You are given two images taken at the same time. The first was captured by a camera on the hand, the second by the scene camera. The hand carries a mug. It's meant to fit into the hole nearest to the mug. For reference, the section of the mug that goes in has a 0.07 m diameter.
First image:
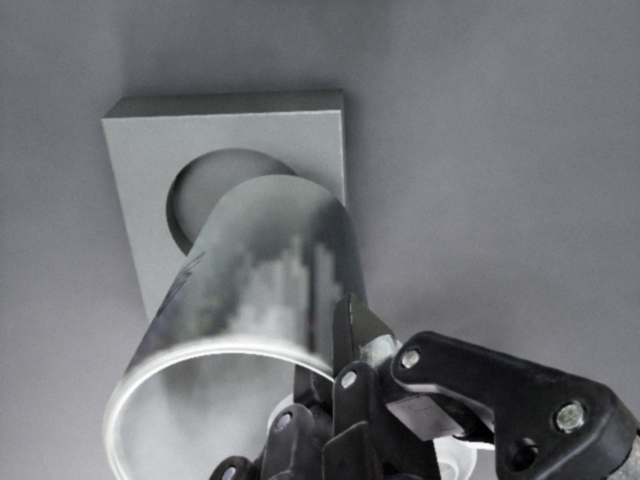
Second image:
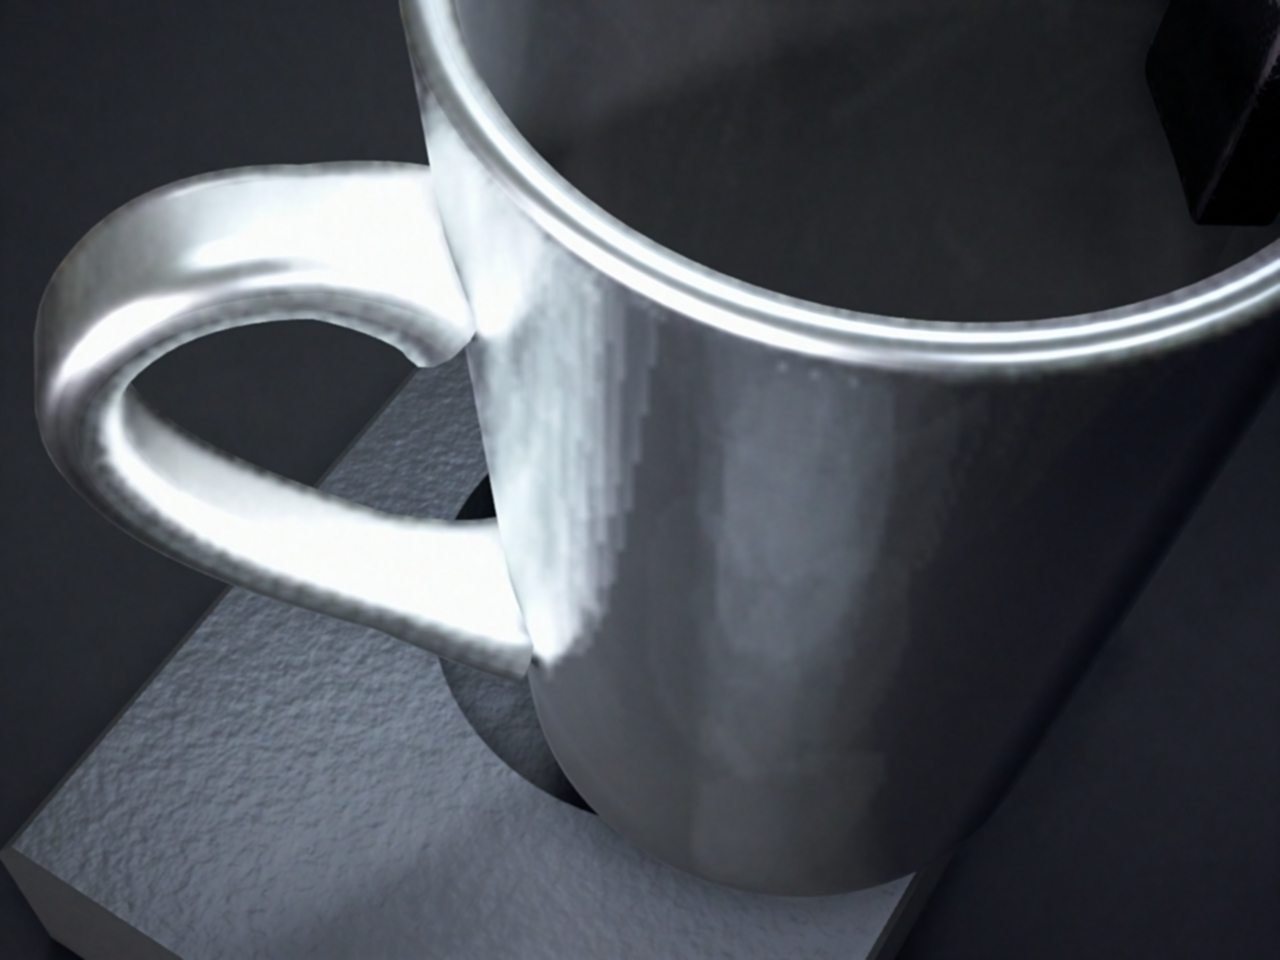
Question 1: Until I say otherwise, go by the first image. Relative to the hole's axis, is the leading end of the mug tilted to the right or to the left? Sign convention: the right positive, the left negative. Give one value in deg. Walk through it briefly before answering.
Leading end at [281, 241]
50 mm back along its center line: [271, 305]
If it were straight, that would be at [268, 305]
The difference has a component of 2.8 px to the right
At about 2.56 px/mm, that's 2.8 / 2.56 = 1.1 mm
Its tail end leans asin(1.1 / 50) = 1° that way, so its leading end points to the left
Answer: -1
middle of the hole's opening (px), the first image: [241, 219]
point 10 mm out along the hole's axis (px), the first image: [237, 229]
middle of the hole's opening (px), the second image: [681, 598]
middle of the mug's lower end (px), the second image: [784, 660]
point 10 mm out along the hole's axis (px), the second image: [683, 561]
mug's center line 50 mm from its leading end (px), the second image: [824, 453]
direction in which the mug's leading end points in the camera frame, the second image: [-0.03, 0.54, 0.84]
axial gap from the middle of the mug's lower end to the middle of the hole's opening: 10.6 mm
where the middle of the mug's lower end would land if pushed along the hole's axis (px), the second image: [779, 696]
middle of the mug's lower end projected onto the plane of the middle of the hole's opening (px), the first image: [284, 229]
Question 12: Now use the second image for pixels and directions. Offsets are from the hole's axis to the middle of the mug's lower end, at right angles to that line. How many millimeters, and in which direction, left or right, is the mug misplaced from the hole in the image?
15.0 mm, right
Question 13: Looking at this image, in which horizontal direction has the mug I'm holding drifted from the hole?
To the right.
